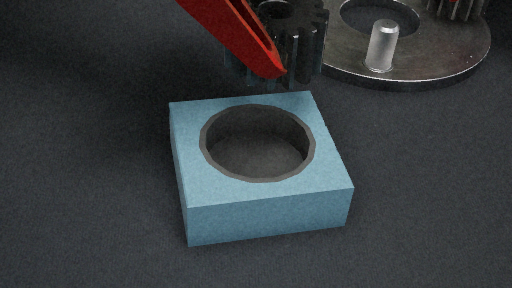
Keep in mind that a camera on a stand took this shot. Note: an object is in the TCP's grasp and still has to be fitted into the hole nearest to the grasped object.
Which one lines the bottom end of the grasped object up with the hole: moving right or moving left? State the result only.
left
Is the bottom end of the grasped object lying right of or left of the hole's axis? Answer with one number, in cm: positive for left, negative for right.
-0.34
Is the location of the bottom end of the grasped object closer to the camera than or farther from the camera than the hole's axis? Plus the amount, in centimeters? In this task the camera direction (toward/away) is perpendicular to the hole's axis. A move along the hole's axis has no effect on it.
2.30 cm farther
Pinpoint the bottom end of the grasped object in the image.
(272, 61)
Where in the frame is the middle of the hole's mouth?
(257, 140)
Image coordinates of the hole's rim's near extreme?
(253, 178)
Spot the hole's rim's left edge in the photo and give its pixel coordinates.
(205, 135)
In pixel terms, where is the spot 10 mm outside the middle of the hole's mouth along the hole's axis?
(259, 122)
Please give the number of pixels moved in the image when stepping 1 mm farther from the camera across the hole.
1.6
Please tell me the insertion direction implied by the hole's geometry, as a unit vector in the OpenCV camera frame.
[-0.06, 0.73, 0.68]
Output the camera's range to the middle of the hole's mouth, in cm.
25.2 cm
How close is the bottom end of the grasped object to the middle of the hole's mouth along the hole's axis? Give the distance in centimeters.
2.55 cm
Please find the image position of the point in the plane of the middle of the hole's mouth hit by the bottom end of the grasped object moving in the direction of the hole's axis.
(268, 107)
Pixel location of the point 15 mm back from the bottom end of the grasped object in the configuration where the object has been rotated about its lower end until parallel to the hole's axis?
(275, 31)
